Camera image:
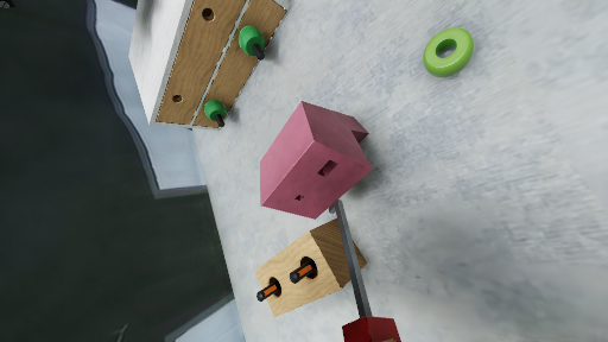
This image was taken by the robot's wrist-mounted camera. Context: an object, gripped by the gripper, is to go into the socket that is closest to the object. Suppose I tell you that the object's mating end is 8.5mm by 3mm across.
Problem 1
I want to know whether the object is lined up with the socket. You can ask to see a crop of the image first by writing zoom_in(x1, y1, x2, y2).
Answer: zoom_in(260, 130, 400, 270)
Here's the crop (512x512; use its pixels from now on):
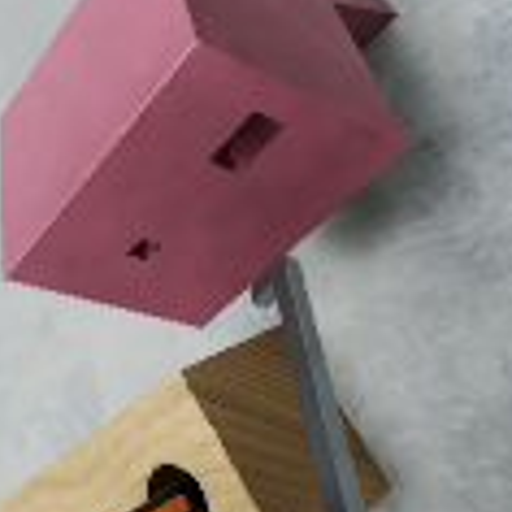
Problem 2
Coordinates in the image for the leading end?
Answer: (273, 273)
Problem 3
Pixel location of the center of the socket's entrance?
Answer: (246, 143)
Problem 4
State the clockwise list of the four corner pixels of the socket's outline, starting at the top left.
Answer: (254, 110), (286, 125), (238, 173), (207, 161)
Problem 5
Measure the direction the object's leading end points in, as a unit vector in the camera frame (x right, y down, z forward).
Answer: [-0.07, -0.66, 0.75]
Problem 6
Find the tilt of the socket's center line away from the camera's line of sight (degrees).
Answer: 46.8°
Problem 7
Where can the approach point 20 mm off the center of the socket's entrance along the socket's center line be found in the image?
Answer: (279, 239)
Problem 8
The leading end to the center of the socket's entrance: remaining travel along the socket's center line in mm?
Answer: 25.5 mm
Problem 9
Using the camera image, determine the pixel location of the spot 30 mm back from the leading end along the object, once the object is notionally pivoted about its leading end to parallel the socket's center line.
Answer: (344, 492)
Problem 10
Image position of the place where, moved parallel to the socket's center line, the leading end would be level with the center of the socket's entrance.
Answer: (232, 145)
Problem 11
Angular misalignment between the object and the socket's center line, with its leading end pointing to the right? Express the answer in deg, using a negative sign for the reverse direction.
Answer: 4.0
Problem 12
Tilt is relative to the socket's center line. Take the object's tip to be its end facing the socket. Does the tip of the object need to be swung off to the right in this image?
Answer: No.
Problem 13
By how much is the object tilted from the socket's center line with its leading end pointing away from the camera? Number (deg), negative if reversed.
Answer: 4.9
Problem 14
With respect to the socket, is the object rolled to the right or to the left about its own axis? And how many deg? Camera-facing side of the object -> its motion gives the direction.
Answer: Unclear from this view: somewhere between 26.0° left and 3.0° right. I'd look again from closer, or from another side.
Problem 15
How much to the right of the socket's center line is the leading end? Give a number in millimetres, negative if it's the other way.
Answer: -2.3
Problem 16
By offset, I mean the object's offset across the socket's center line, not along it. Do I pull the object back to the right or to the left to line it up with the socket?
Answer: right
